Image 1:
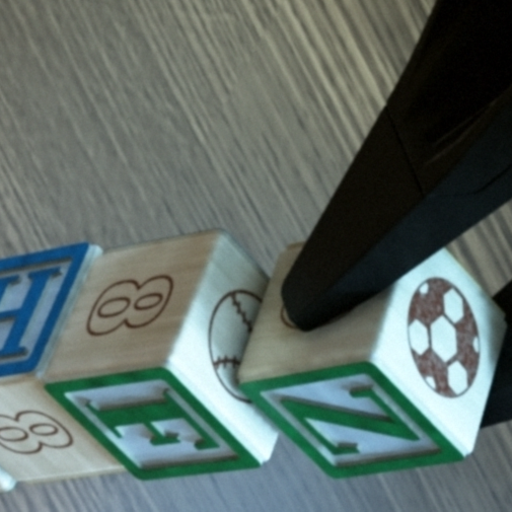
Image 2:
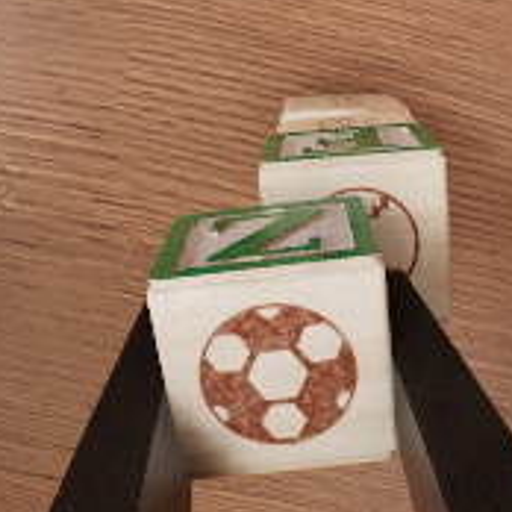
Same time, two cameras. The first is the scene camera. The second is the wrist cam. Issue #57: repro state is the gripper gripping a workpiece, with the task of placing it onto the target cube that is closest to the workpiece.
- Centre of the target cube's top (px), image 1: (246, 346)
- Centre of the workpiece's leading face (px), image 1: (305, 362)
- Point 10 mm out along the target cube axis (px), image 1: (291, 338)
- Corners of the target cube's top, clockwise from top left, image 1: (223, 223), (321, 329), (269, 469), (165, 364)
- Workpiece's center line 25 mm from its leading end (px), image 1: (421, 341)
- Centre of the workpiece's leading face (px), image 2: (280, 292)
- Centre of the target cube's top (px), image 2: (359, 246)
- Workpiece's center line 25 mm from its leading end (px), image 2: (278, 361)
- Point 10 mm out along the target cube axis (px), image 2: (364, 266)
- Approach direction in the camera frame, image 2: [-0.02, -0.39, 0.92]
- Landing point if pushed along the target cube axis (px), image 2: (280, 290)
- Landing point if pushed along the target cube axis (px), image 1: (301, 363)

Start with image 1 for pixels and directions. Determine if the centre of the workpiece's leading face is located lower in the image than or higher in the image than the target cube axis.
Lower

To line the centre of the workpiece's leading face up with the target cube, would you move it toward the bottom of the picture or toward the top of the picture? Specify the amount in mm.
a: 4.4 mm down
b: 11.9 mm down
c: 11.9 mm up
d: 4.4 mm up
d

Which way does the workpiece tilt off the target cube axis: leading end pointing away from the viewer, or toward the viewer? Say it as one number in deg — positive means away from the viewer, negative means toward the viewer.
0

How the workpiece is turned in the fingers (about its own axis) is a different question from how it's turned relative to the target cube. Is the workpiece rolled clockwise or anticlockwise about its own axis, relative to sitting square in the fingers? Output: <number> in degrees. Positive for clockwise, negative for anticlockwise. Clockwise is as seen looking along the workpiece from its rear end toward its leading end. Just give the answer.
0

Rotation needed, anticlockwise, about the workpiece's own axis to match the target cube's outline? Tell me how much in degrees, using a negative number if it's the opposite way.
-1

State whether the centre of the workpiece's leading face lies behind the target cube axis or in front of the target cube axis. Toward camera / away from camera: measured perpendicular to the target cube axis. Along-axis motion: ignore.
Behind

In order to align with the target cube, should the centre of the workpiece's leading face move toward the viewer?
Yes

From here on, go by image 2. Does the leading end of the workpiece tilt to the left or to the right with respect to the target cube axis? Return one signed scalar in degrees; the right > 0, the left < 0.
0
